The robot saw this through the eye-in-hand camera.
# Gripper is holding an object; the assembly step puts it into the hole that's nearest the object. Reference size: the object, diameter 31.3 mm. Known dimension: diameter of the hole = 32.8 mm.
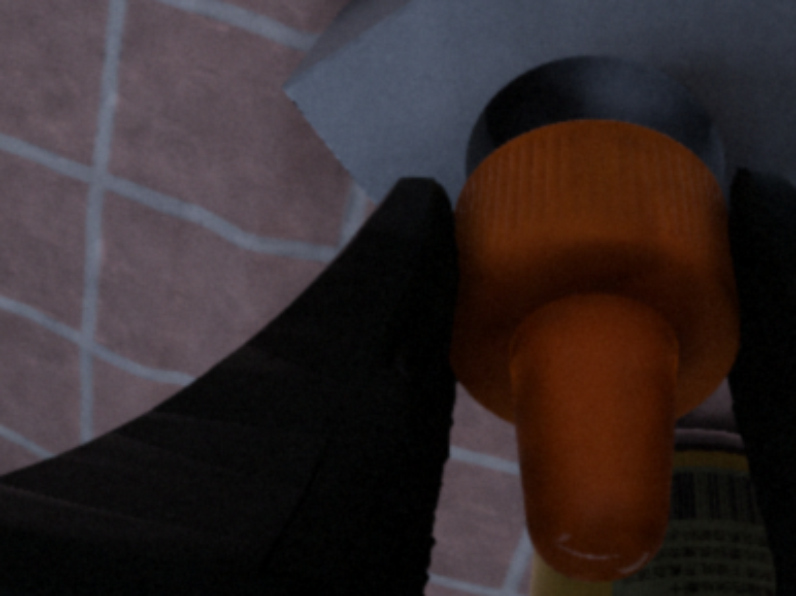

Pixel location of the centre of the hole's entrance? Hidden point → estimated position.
(594, 175)
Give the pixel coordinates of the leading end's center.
(590, 230)
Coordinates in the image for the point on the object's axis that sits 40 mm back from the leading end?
(601, 514)
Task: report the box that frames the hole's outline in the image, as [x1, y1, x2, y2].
[466, 55, 724, 282]
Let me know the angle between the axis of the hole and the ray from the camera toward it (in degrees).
28°
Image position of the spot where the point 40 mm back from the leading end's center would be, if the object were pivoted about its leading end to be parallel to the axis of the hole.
(573, 474)
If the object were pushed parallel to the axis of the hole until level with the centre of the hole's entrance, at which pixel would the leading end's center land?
(594, 174)
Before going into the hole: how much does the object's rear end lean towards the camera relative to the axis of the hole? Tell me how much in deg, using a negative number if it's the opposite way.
-7
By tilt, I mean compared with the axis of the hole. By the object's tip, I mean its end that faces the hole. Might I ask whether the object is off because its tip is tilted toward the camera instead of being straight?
Yes
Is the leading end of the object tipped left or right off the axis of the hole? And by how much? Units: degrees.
Left, 4°
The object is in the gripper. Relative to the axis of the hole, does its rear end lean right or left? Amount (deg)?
Right, 4°
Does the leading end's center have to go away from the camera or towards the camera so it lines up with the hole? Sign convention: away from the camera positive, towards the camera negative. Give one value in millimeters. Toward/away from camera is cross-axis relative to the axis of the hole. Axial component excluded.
0.2
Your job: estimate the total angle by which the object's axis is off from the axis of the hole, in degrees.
8°
